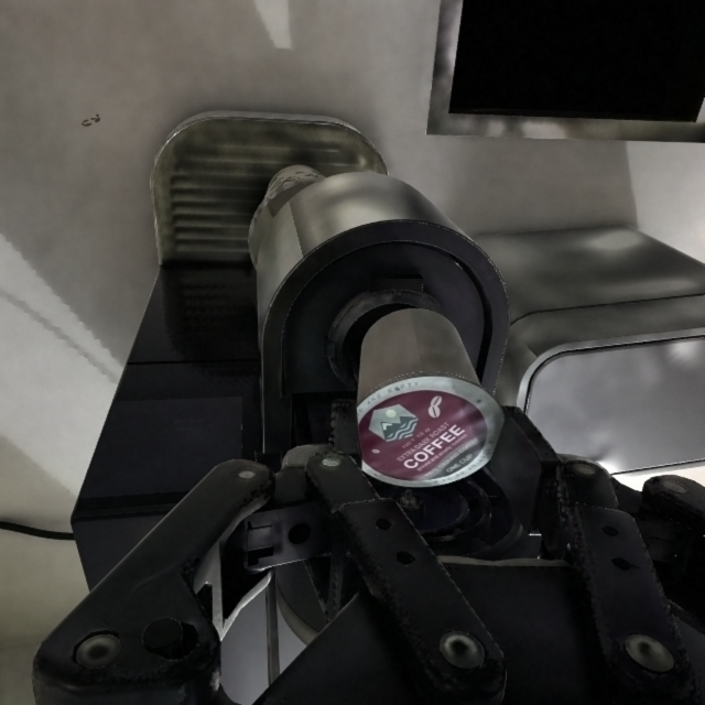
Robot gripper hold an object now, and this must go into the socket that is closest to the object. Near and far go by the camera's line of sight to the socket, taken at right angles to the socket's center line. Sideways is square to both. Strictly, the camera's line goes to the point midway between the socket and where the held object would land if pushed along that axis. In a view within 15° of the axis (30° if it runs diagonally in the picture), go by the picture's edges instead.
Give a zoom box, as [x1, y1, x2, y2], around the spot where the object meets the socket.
[80, 130, 510, 560]
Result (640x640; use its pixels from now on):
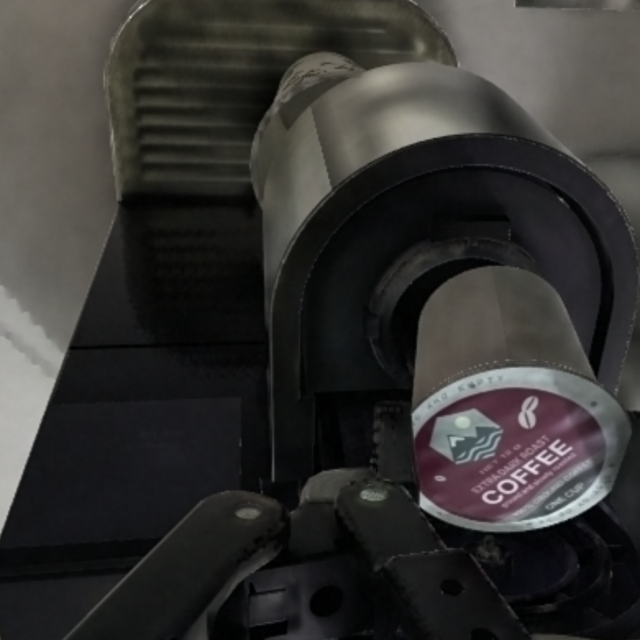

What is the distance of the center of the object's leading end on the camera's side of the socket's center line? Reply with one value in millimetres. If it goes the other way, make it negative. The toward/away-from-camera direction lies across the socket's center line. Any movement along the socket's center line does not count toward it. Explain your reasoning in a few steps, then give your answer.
Leading end at [491, 326], socket at [463, 326]
Gap along the axis ≈ 38.4 mm
Pushed straight in, it lands at [457, 260]
Its miss has a component of 61.3 px toward the camera
Scale that way ≈ 2.85 px/mm
Offset = 61.3 / 2.85 = 21.5 mm
Final answer: +21.5

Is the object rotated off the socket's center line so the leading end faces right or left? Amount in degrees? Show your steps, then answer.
Leading end at [491, 326]
30 mm back along its center line: [505, 408]
If it were straight, that would be at [527, 394]
The difference has a component of 26.2 px left
At about 4.53 px/mm, that's 26.2 / 4.53 = 5.8 mm
Its rear end leans asin(5.8 / 30) = 11° that way, so its leading end points right
Final answer: 11° right

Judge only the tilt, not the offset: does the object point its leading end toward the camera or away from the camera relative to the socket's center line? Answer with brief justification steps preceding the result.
If it were straight, the object would be seen about 34° from end-on
It's seen about 38° from end-on
Its rear end leans 38 - 34 = 4° away from the camera, so its leading end points toward the camera
Final answer: Toward
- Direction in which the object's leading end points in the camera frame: [-0.01, -0.62, 0.79]
